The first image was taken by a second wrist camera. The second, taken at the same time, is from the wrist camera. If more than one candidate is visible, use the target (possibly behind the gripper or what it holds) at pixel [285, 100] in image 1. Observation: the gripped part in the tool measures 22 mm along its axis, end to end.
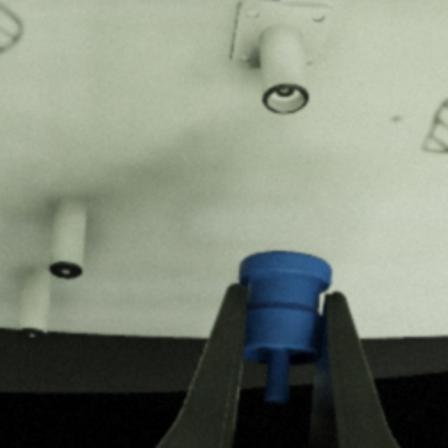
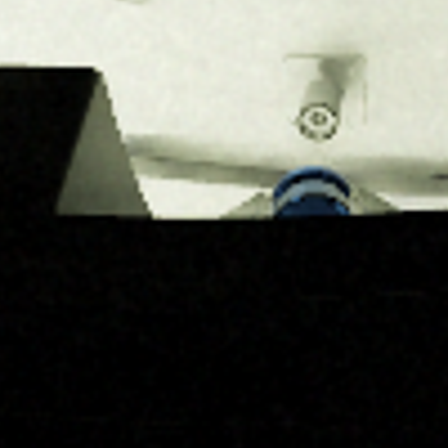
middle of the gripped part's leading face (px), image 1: [285, 265]
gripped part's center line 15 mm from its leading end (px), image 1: [279, 356]
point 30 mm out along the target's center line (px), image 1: [297, 246]
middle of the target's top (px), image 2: [317, 123]
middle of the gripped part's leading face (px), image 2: [313, 203]
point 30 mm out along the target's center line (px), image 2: [302, 193]
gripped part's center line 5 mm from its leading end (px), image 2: [313, 213]
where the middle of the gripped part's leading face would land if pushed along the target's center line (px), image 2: [328, 124]
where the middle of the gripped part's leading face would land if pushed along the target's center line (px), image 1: [274, 100]
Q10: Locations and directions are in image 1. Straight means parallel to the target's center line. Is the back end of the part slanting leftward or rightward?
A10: It slants leftward.
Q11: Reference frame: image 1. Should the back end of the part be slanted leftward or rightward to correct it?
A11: It should be slanted rightward.
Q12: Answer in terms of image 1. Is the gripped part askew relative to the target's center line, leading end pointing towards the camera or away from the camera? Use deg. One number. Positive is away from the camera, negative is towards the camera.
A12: -10
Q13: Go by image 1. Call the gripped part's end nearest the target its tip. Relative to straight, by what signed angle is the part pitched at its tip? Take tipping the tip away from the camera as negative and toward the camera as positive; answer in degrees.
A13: +10°
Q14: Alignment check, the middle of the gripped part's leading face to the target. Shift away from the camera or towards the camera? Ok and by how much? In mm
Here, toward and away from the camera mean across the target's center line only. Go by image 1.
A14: 0.5 mm away
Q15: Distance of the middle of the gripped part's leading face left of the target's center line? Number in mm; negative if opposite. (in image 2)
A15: -2.2
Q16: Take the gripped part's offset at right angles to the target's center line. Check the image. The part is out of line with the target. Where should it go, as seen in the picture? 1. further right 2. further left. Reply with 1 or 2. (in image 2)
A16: 2
